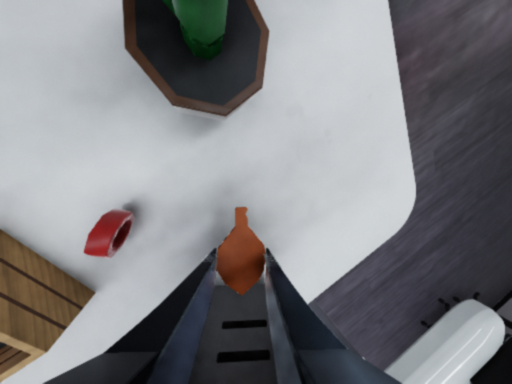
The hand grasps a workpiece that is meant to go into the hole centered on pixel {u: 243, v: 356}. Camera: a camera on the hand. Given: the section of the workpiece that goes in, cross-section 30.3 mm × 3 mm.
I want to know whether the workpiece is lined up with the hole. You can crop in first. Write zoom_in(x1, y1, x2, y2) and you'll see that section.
zoom_in(140, 124, 400, 384)
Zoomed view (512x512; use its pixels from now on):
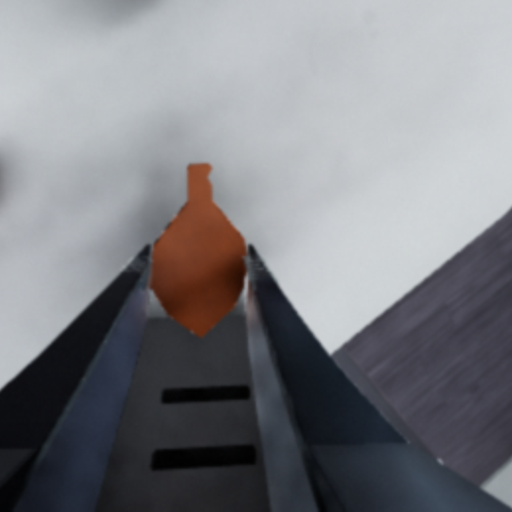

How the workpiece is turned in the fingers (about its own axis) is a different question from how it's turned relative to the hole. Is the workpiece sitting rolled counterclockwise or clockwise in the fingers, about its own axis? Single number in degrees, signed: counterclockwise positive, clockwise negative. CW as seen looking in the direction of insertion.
+7

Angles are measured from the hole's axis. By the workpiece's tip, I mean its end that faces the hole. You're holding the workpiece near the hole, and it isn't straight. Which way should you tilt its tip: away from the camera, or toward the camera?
away

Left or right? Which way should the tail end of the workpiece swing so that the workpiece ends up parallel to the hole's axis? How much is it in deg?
2° left

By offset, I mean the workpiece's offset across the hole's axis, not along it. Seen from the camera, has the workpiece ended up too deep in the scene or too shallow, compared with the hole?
Too deep

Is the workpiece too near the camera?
No

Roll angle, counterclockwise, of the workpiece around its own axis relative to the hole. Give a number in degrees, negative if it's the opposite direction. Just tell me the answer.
+6

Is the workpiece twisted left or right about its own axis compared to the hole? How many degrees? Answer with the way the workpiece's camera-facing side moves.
6° right

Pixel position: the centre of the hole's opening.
(204,456)

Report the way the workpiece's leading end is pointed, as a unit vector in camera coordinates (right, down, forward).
[0.01, 1.00, 0.02]

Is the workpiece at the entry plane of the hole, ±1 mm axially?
No

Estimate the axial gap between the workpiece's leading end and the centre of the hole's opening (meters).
0.0283

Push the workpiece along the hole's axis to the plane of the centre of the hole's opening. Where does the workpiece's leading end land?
(203,396)

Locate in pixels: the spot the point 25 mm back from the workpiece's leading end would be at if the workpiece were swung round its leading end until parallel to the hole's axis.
(198,272)
